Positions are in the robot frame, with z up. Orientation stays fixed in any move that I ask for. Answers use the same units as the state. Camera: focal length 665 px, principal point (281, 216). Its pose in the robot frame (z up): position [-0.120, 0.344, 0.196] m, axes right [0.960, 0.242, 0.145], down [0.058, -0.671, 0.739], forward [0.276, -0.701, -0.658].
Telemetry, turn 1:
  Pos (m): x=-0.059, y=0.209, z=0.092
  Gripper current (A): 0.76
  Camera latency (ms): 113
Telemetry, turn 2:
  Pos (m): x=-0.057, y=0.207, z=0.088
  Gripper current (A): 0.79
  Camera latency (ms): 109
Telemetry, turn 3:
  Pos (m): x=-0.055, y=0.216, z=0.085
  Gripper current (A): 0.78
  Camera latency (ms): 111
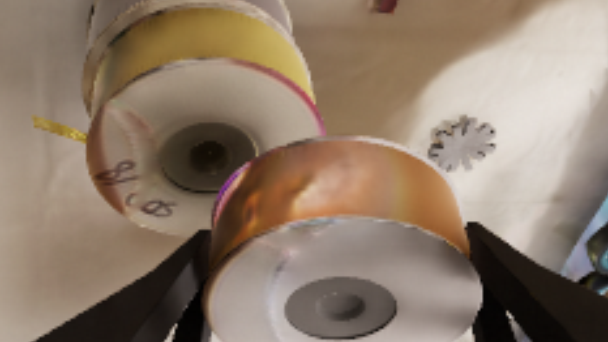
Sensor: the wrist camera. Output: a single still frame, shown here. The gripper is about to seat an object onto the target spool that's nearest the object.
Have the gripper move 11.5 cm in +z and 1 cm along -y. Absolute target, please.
x=-0.055, y=0.206, z=0.200
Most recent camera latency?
111 ms
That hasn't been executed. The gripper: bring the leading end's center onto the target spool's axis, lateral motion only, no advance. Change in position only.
x=-0.033, y=-0.001, z=0.000
